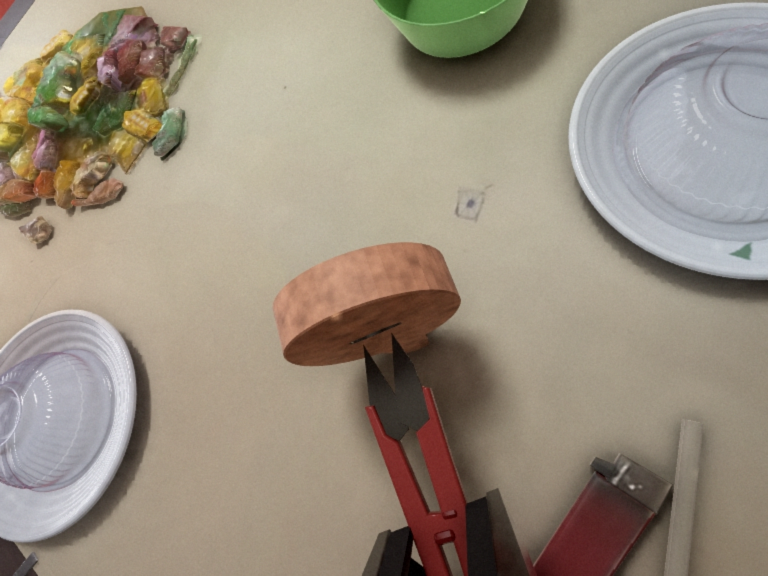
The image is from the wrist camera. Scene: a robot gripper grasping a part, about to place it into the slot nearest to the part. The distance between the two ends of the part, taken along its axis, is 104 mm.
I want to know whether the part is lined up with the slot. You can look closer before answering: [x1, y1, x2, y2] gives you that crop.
[270, 310, 490, 530]
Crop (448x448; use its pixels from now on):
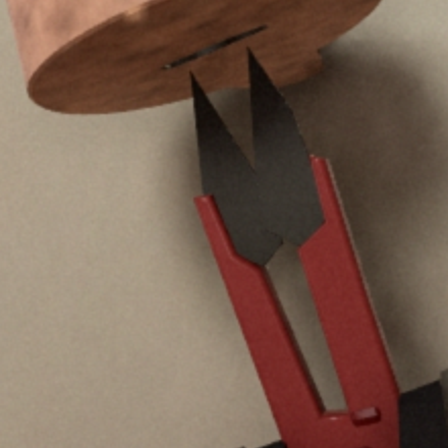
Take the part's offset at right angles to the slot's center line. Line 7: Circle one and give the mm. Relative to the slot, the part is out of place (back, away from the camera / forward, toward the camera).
Back, away from the camera, 2.6 mm
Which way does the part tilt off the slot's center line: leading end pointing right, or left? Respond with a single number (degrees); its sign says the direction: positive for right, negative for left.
-1
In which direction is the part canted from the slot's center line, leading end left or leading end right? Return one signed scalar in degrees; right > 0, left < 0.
-1
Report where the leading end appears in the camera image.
(218, 58)
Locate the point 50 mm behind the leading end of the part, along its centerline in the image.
(312, 335)
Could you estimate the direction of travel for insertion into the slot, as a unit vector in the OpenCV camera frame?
[-0.30, -0.88, 0.36]
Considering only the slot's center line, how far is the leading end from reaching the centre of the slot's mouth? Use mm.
1.5 mm
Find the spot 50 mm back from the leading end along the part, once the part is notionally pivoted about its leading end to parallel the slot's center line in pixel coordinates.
(308, 337)
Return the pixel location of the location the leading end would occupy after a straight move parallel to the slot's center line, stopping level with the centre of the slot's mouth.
(216, 51)
